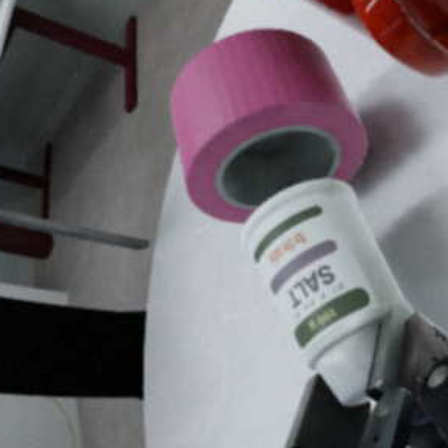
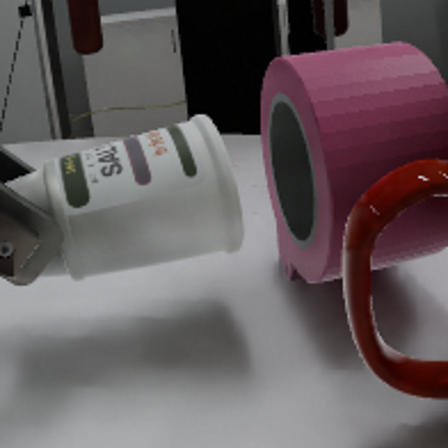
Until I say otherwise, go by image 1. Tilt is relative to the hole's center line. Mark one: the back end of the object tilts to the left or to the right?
right
